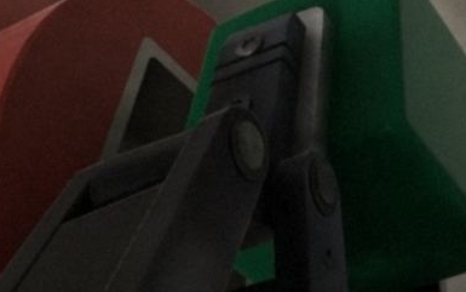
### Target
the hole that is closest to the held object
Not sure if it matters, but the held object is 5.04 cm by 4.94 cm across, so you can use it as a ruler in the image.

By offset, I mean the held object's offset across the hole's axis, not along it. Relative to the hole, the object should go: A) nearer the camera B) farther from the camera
B
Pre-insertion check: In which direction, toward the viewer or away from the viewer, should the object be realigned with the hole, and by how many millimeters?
Away from the viewer, 5.1 mm
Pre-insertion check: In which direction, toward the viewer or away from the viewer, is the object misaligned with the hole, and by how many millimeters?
Toward the viewer, 5.1 mm
